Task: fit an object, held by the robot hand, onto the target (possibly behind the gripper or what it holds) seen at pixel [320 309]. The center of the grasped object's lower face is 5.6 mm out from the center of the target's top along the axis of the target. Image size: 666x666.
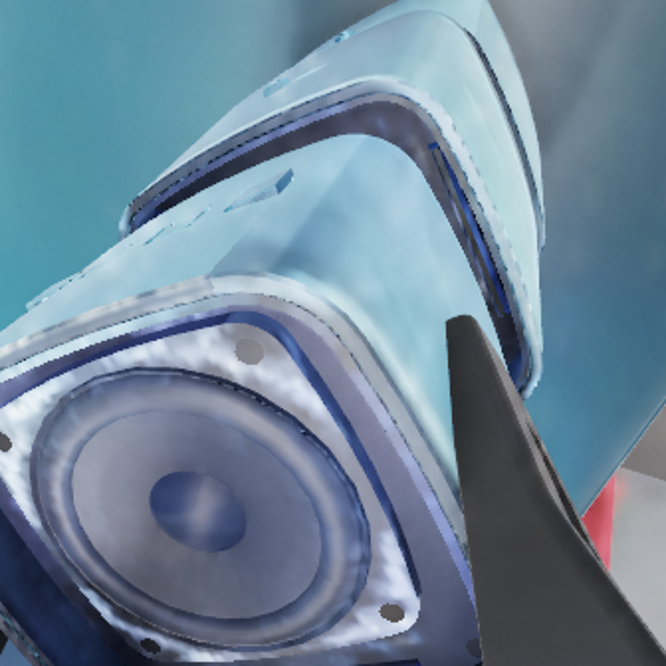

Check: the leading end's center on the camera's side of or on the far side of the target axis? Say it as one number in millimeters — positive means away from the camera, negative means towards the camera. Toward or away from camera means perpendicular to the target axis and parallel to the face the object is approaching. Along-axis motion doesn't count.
8.2
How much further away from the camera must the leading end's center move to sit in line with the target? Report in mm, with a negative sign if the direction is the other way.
-8.2
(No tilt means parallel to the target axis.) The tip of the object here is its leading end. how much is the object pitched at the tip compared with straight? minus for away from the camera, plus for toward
-6°
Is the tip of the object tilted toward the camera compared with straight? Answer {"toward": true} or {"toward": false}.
{"toward": false}
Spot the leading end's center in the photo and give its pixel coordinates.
(298, 354)
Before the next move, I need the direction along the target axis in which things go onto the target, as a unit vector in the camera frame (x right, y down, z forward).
[0.30, -0.59, 0.75]
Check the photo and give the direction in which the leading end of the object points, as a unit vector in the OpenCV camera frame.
[0.29, -0.50, 0.81]
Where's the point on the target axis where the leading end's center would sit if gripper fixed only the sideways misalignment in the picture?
(314, 324)
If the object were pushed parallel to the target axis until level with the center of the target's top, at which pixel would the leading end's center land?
(304, 339)
